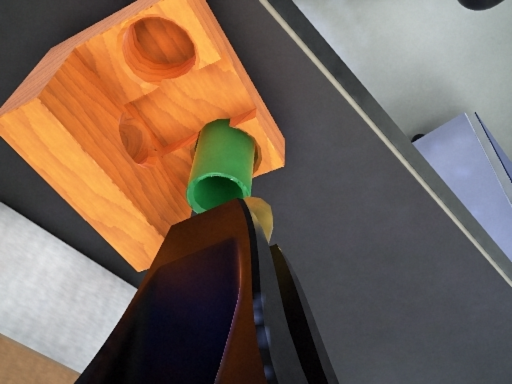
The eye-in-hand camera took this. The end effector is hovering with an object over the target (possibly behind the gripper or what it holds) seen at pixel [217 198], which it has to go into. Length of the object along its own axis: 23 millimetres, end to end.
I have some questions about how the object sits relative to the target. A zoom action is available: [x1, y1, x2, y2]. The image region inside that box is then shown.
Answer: [180, 90, 390, 300]
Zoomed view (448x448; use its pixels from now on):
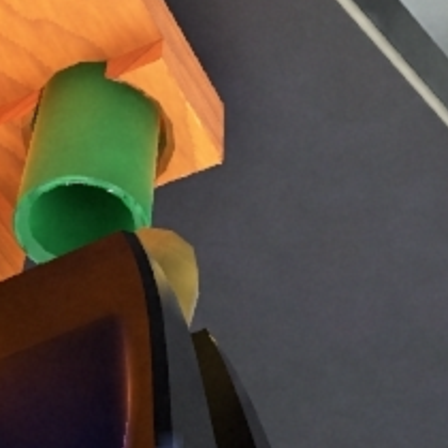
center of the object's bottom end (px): x=160, y=249
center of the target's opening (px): x=80, y=230
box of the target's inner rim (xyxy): [22, 185, 138, 272]
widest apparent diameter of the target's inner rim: 117 px
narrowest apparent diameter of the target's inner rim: 86 px
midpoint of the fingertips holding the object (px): x=107, y=330
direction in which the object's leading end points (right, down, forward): [0.24, -0.72, 0.65]
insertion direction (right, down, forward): [0.05, -0.66, 0.75]
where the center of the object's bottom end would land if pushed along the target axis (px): x=164, y=201
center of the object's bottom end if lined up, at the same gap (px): x=72, y=279
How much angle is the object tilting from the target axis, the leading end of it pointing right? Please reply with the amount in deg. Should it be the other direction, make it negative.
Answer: 9.9
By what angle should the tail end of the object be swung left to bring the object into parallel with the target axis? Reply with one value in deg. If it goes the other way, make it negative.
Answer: -9.9
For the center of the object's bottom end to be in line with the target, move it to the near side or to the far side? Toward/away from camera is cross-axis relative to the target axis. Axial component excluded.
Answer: far side
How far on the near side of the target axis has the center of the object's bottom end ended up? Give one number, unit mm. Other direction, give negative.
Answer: 7
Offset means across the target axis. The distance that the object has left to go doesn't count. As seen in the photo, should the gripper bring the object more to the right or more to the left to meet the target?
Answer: It should bring it more to the left.
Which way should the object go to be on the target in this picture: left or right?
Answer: left
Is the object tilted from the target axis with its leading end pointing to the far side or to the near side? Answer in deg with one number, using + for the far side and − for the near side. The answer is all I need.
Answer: -8.1
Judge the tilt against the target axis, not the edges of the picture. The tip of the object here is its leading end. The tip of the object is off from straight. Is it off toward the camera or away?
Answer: toward
